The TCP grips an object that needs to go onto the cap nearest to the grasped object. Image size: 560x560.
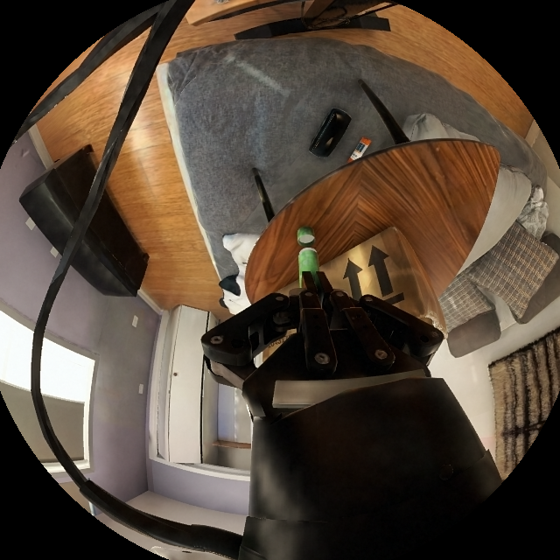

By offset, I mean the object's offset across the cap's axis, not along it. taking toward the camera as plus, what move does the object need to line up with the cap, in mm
-7.5 mm

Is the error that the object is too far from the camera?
No

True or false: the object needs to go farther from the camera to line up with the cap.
True
